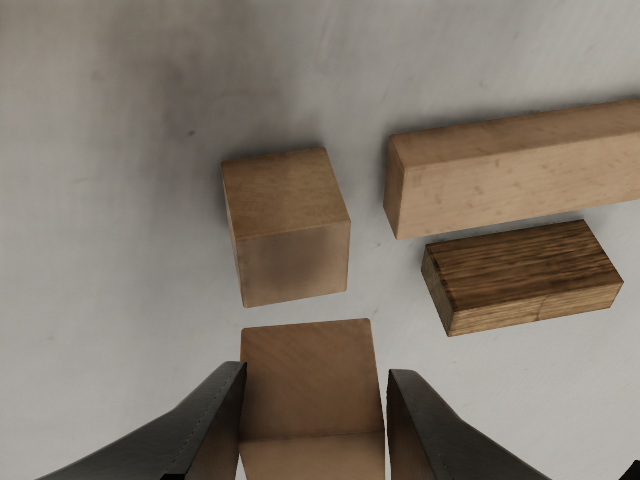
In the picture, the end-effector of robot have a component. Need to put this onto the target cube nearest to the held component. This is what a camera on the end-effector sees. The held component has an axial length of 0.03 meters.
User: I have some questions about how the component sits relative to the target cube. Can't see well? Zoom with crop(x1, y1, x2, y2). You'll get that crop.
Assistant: crop(50, 90, 440, 480)
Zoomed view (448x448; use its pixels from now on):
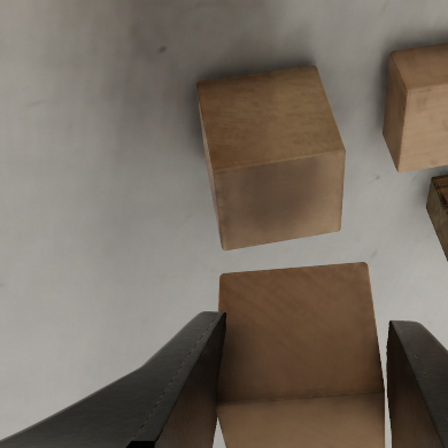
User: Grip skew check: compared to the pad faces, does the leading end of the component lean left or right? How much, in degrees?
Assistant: left, 4 degrees
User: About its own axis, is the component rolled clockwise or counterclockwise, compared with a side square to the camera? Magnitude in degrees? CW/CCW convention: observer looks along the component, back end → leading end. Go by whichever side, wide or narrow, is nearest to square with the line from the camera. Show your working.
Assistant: Across its leading end, its midline runs from (228, 317) to (368, 305)
Square to the camera, that would run from (228, 315) to (368, 307)
So it's rolled about 3° counterclockwise
Answer: counterclockwise, 3 degrees
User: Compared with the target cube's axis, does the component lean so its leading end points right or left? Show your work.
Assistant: Leading end at (298, 311)
30 mm back along its center line: (305, 441)
If it were straight, that would be at (332, 446)
The difference has a component of 24.6 px left
At about 5.39 px/mm, that's 24.6 / 5.39 = 4.6 mm
Its back end leans asin(4.6 / 30) = 9° that way, so its leading end points right
Answer: right
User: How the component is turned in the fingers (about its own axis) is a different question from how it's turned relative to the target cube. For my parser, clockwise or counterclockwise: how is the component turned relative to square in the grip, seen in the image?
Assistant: counterclockwise
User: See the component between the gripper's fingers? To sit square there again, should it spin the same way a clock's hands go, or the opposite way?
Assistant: It should spin the same way as a clock's hands, by 5°.
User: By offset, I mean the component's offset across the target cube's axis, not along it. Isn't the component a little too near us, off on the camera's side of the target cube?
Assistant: No
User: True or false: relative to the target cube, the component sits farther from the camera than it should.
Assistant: True
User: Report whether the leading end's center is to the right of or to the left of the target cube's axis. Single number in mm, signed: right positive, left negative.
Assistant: -2.1
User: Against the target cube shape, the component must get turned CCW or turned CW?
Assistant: CW
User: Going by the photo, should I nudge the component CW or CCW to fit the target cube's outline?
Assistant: Nudge it 4° CW.
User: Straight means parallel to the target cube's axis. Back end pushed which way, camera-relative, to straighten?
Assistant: Away from the camera.
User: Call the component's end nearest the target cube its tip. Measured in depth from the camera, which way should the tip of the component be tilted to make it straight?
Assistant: Toward the camera
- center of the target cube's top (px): (281, 204)
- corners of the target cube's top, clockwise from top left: (212, 171), (347, 150), (342, 232), (221, 253)
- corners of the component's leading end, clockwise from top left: (218, 271), (367, 259), (370, 347), (237, 357)
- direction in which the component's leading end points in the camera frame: [-0.05, -0.67, 0.74]
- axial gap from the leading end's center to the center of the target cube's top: 28.0 mm
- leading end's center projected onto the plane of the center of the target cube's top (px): (273, 210)
